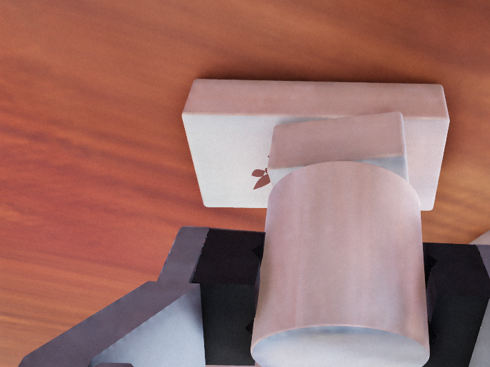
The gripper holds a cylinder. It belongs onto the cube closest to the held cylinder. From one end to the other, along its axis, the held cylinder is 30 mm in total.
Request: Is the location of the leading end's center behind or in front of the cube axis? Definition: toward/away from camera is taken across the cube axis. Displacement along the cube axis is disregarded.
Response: in front

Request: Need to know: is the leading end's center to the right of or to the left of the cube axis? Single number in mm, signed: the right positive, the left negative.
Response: 0

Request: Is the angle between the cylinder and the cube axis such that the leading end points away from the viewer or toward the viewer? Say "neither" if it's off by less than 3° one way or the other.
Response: toward

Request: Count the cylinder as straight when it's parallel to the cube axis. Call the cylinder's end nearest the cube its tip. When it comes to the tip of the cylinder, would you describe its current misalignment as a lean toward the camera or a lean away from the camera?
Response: Toward

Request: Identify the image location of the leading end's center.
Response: [344, 206]

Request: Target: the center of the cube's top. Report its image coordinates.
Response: [345, 210]

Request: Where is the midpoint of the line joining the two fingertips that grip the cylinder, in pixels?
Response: [340, 260]

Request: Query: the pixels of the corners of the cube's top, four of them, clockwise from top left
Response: [264, 168], [407, 153], [415, 247], [295, 257]

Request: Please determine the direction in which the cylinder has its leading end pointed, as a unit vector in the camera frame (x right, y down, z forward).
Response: [0.01, -0.84, 0.55]

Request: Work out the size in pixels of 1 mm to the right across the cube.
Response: 4.4

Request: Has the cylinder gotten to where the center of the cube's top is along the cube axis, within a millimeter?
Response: no

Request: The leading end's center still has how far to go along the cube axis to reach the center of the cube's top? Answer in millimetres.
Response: 12 mm

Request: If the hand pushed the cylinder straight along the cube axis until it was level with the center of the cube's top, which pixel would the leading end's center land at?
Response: [344, 164]

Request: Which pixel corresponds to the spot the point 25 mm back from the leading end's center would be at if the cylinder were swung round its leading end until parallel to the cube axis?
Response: [342, 318]
